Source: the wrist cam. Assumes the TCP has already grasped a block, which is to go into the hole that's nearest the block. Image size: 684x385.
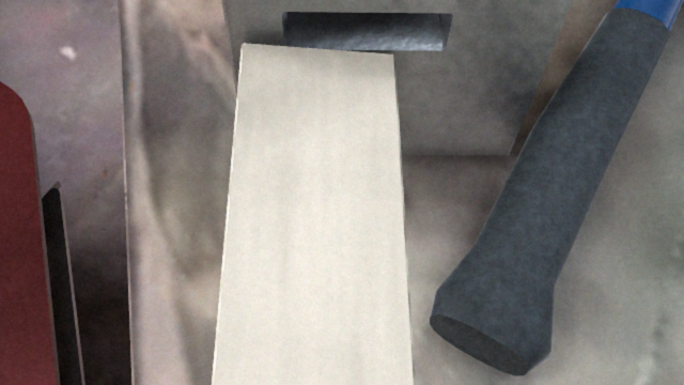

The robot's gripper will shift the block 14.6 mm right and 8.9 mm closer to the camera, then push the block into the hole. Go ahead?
No. Turn the block 5° counterclockwise, as seen from its rear end. Then make that move, and push it straight in.
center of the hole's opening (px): [366, 31]
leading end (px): [317, 61]
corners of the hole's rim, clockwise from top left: [281, 11], [453, 13], [445, 50], [284, 49]
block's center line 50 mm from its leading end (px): [315, 206]
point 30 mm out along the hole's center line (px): [370, 114]
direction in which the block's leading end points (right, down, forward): [-0.01, -0.86, 0.52]
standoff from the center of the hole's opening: 2.9 mm
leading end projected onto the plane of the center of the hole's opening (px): [317, 53]
